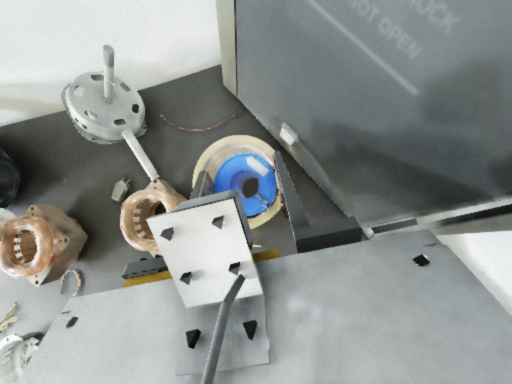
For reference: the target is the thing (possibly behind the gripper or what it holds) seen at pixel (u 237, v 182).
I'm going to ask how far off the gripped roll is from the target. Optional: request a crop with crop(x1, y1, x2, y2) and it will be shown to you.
crop(180, 100, 380, 300)
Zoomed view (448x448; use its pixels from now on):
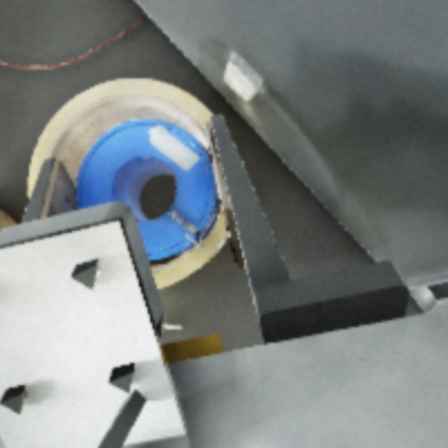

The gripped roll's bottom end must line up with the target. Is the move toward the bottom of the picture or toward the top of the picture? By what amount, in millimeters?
up, 7.4 mm

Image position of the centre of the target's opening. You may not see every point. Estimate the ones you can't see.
(128, 183)

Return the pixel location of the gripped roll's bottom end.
(164, 199)

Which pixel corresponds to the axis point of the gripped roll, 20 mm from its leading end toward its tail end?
(156, 195)

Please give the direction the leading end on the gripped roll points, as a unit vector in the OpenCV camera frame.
[0.15, 0.07, 0.99]

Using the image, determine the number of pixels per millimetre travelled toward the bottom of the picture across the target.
2.2

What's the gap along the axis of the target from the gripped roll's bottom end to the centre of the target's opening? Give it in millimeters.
Can't tell exactly from this far: about 0 to 13 mm. A closer look would settle it.

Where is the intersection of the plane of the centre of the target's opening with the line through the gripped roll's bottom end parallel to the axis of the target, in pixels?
(165, 199)
